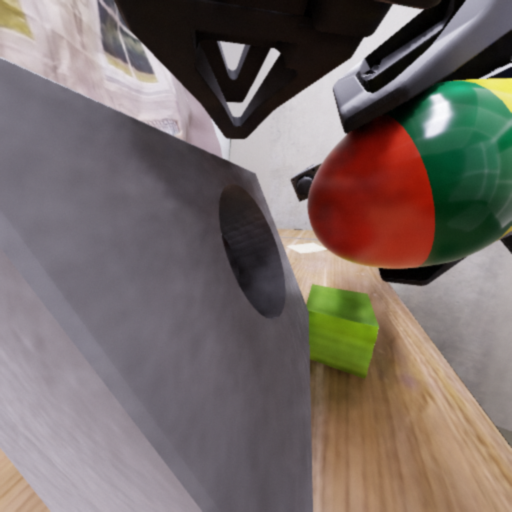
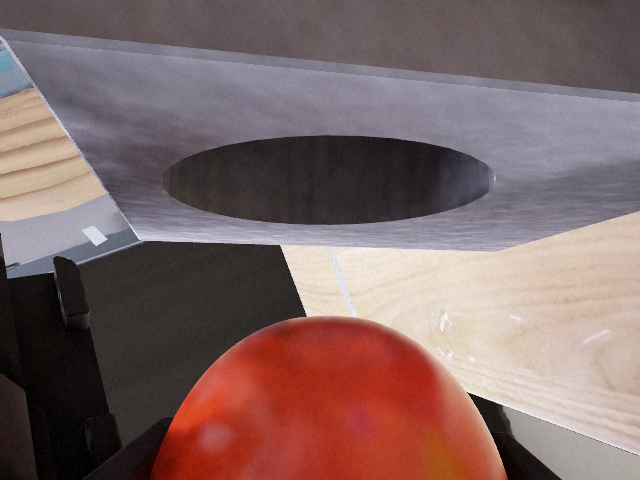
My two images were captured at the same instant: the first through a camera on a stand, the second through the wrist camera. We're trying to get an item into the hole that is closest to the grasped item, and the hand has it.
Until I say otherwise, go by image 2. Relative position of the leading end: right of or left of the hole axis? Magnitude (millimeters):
0.0 mm

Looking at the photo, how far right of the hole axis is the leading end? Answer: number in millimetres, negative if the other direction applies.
0.0

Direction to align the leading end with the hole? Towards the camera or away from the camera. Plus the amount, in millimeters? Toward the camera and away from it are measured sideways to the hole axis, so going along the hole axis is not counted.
8.8 mm away

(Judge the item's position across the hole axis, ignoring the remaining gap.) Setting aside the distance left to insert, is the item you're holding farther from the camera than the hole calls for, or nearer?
Nearer

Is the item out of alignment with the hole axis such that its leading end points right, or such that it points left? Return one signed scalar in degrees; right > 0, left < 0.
0

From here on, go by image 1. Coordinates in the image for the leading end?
(310, 224)

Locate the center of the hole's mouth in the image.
(261, 249)

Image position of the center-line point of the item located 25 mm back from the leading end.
(371, 202)

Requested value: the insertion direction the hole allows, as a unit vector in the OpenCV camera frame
[-0.88, 0.29, 0.37]

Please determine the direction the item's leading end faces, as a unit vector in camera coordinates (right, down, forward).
[-0.88, 0.30, 0.37]

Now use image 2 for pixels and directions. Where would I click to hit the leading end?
(327, 315)

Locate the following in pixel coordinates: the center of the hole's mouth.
(327, 193)

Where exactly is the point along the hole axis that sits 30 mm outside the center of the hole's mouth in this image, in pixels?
(328, 347)

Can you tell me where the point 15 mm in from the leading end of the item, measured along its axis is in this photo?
(327, 404)

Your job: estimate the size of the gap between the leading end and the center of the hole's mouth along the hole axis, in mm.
24.3

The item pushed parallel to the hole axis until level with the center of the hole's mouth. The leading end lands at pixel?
(327, 180)

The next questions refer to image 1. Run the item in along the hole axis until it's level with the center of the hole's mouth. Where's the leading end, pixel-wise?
(263, 241)

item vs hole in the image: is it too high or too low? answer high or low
high

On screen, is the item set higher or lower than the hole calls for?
higher
